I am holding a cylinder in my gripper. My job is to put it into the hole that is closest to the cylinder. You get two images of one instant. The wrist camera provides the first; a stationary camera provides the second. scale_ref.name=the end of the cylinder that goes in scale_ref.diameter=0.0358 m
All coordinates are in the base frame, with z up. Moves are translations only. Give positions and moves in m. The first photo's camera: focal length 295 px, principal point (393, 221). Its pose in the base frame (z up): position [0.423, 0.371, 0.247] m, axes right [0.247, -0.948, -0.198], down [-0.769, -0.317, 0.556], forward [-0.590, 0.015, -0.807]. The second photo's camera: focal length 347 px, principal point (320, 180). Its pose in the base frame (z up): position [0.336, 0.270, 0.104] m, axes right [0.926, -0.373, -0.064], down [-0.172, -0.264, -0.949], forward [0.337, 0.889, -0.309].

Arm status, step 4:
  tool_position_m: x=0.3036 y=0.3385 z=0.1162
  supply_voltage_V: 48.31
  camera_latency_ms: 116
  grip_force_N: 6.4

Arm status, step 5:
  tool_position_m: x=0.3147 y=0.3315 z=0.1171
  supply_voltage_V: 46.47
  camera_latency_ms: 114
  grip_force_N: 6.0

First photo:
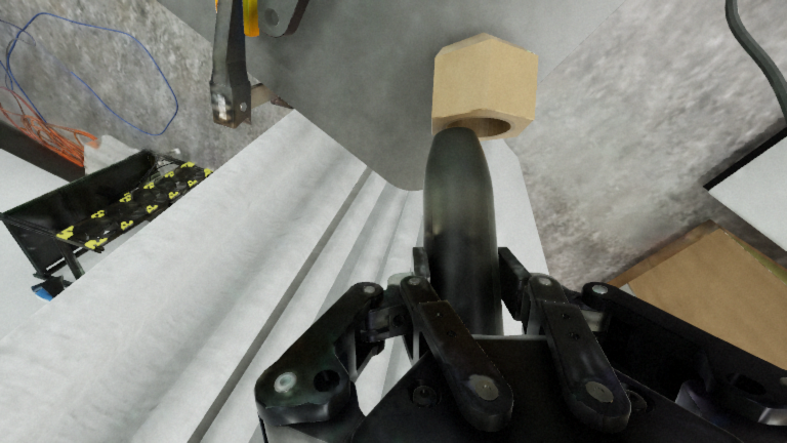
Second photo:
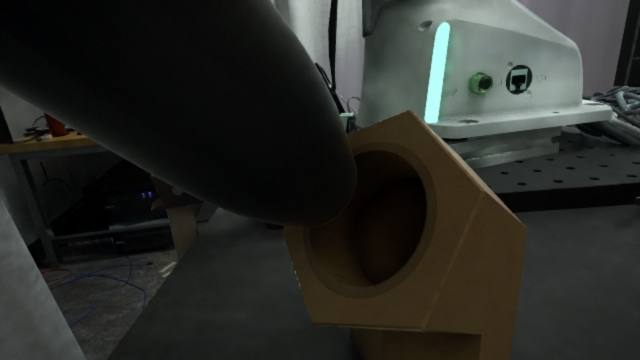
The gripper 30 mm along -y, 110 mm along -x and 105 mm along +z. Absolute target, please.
x=0.2047 y=0.3015 z=0.2221

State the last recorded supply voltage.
46.47 V

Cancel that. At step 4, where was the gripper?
x=0.3036 y=0.3385 z=0.1162
